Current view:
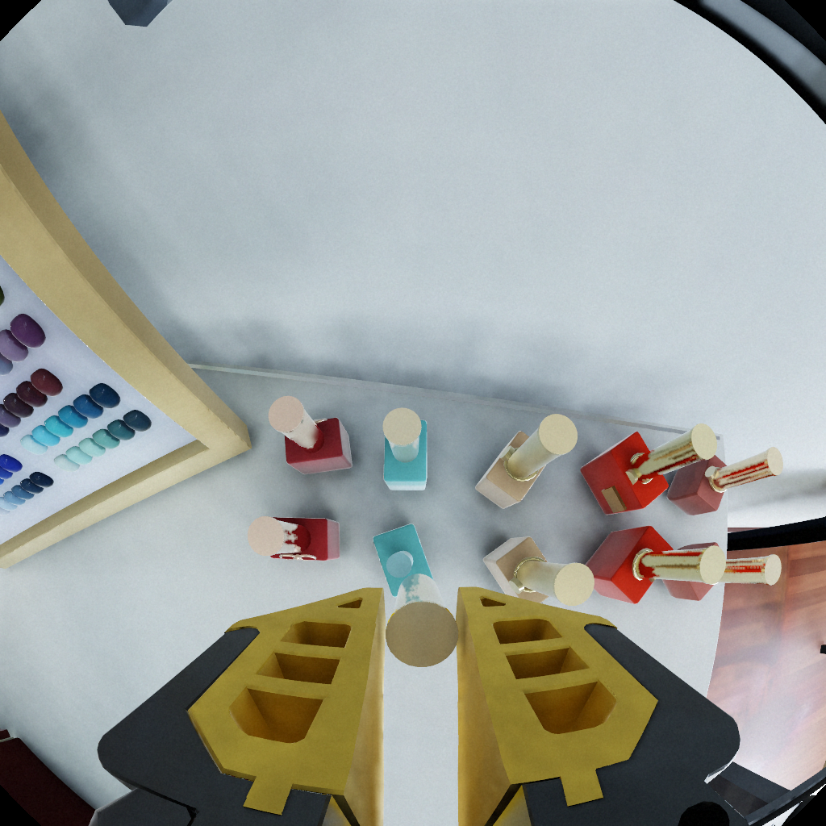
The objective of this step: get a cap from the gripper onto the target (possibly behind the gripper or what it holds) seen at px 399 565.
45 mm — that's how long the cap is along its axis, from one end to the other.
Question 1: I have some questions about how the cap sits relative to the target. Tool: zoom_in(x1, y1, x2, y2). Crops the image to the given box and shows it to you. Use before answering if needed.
zoom_in(360, 530, 460, 630)
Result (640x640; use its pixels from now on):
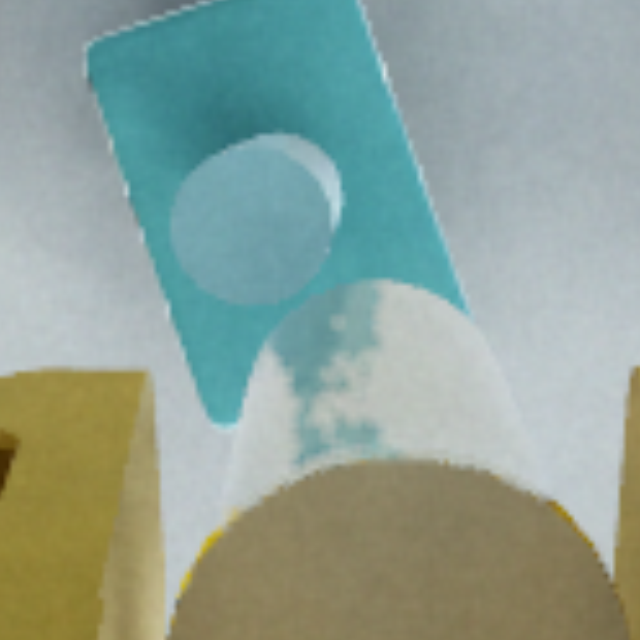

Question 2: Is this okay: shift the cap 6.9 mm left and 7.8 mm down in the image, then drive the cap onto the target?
No. That move goes the wrong way. Swing the cap's rear end 4 degrees up in the image, pivoting on its leading end. Move the cap 6.9 mm left and 7.8 mm up in the image. Then push it straight on.
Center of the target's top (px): [252, 226]
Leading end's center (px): [375, 402]
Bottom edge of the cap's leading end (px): [375, 522]
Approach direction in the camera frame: [0.01, 0.33, 0.94]

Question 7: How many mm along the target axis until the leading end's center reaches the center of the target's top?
Unclear when looking along the axis: about 15 to 31 mm. A side view would settle it.
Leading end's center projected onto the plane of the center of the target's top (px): [374, 360]
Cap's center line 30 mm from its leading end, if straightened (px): [376, 502]
